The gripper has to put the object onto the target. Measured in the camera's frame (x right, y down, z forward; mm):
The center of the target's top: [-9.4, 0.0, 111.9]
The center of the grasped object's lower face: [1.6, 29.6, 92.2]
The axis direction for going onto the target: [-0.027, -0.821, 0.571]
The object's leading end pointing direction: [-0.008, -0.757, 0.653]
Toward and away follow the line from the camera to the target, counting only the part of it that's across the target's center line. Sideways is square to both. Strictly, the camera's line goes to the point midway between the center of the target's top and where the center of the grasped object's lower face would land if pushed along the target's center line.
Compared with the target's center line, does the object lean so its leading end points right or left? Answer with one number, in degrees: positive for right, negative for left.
+1.2
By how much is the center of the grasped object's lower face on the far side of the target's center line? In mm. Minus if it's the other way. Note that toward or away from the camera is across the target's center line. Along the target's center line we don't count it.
+0.4
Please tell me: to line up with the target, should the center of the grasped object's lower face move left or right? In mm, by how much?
Left, 10.1 mm
